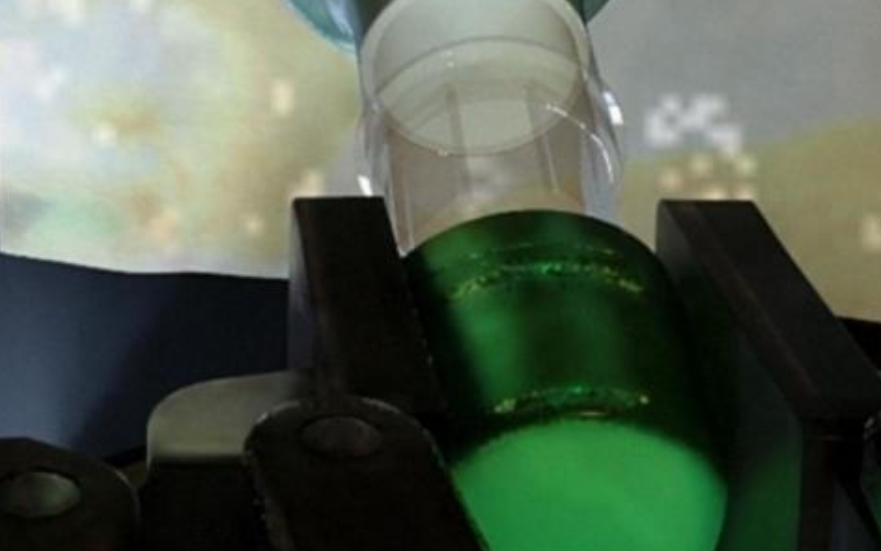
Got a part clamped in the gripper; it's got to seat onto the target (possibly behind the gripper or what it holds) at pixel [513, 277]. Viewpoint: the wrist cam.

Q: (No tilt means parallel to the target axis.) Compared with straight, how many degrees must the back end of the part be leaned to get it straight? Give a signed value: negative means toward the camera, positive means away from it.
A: -4°

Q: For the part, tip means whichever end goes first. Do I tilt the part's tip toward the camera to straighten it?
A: No.

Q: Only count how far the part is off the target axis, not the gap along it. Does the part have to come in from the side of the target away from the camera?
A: No

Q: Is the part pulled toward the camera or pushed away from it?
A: pulled

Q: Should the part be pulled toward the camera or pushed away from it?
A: pushed

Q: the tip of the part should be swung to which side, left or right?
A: right

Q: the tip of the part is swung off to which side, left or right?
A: left

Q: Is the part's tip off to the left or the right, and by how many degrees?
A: The left, 3°
